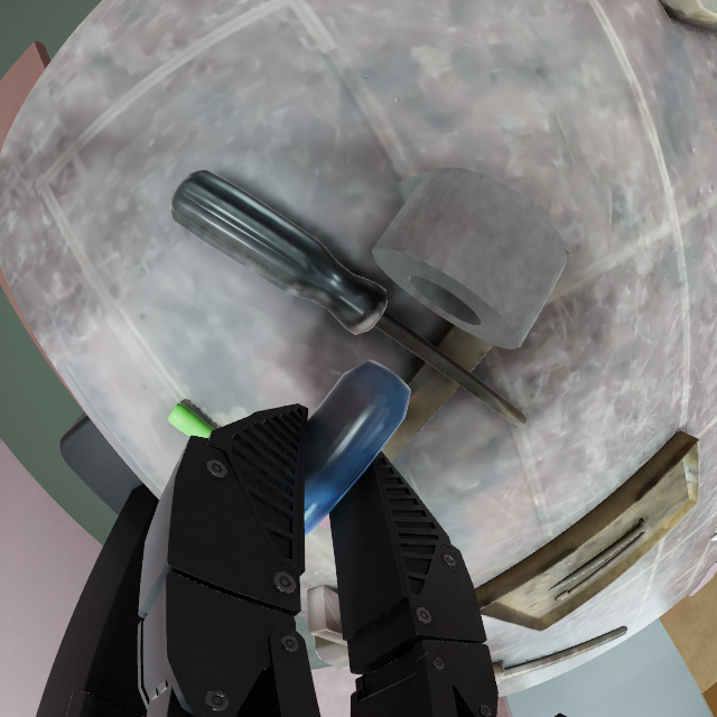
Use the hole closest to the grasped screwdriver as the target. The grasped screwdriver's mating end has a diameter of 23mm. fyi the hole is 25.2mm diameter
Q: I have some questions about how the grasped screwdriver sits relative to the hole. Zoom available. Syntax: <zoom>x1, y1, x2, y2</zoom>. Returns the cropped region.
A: <zoom>200, 230, 580, 610</zoom>
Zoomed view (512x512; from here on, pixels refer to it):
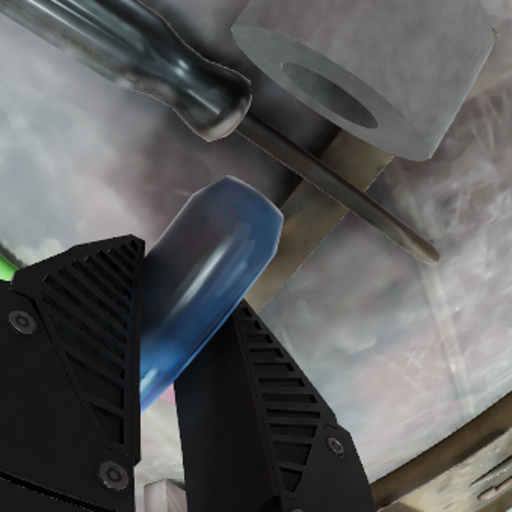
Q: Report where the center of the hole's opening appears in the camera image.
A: [328, 96]
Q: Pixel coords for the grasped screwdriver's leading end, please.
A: [259, 191]
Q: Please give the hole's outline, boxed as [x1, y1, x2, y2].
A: [280, 61, 377, 129]
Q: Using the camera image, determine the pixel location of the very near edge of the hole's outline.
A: [336, 84]
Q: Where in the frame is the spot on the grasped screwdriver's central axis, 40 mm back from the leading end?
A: [160, 319]
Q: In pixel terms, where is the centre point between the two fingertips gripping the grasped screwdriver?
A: [157, 301]
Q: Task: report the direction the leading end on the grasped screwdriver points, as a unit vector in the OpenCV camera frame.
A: [0.58, -0.79, -0.20]
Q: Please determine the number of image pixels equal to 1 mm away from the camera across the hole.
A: 1.0
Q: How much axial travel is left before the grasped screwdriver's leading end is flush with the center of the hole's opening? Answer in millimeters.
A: 26.0 mm
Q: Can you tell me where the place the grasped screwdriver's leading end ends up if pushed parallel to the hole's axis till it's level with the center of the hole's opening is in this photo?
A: [322, 95]
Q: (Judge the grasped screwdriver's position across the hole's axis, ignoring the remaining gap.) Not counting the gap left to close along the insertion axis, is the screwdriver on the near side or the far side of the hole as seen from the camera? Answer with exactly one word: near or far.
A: far
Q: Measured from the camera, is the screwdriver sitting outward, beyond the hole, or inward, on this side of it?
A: Outward
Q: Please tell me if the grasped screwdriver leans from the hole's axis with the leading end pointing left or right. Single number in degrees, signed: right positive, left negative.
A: 3
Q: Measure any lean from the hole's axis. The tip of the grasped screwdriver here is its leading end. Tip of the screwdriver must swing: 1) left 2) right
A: 1
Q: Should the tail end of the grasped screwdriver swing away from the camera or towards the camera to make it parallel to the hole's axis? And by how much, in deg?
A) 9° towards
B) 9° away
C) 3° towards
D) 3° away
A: A
